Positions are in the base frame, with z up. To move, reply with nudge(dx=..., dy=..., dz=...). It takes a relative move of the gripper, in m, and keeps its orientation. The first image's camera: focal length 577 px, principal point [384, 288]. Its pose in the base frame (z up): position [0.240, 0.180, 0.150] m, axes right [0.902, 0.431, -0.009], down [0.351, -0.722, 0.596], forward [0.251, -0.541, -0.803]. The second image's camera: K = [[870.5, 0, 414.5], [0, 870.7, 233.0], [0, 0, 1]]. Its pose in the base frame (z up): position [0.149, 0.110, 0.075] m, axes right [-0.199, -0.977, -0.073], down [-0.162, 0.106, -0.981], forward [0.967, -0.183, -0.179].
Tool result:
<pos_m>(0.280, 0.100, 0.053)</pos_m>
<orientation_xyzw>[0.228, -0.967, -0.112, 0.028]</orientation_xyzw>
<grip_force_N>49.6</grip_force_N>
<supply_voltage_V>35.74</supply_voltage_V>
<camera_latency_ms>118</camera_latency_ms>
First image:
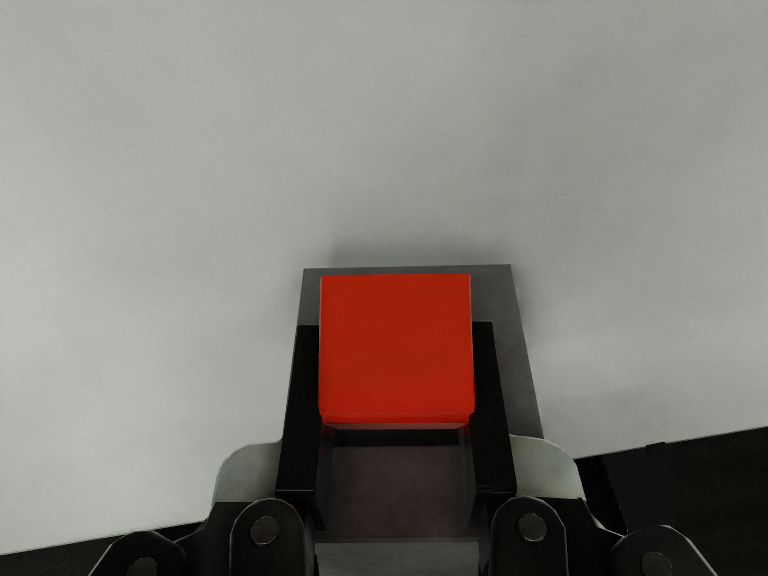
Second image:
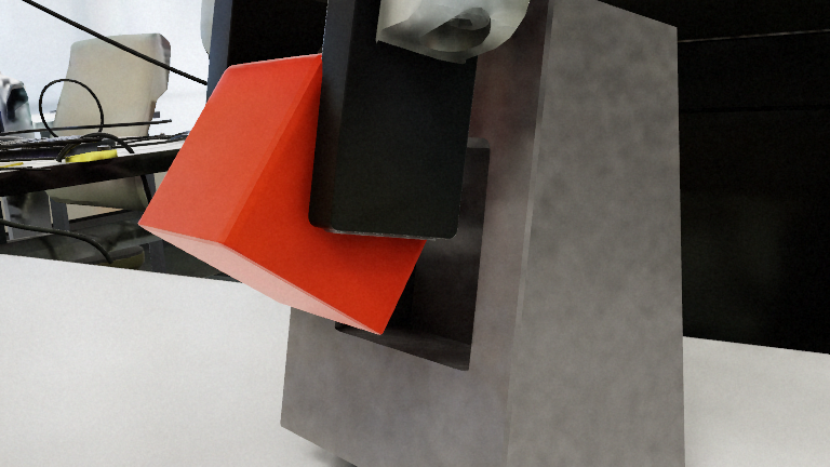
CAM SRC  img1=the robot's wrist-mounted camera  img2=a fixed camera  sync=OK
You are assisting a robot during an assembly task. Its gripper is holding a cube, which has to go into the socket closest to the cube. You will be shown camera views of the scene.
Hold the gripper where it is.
nudge(dx=0.000, dy=0.000, dz=0.000)
